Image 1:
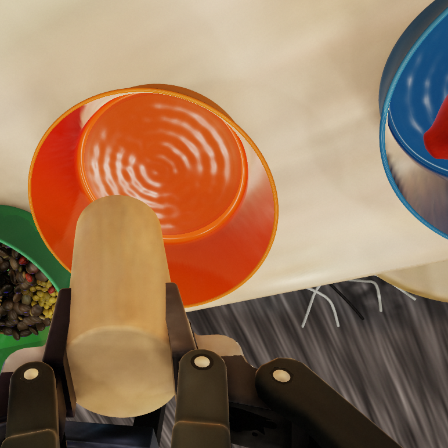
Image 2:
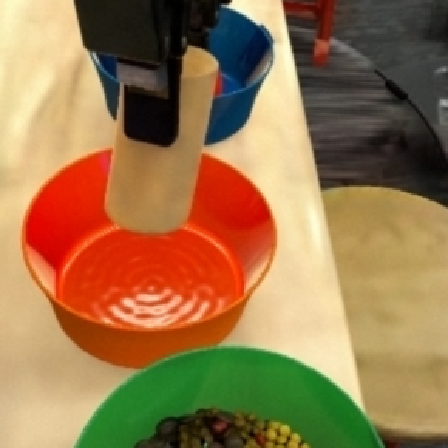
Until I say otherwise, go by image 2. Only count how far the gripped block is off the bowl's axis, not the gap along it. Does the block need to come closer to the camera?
No.

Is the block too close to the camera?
Yes.

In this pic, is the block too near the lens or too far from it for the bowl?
Too near

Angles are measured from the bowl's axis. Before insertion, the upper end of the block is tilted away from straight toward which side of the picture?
Right

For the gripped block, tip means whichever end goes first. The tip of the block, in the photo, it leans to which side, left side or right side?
left

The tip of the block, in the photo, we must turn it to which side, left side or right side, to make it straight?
right

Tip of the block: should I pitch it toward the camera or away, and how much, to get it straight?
Away, 11°

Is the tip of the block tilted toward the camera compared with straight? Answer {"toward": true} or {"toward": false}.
{"toward": true}

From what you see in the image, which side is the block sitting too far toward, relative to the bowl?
The left
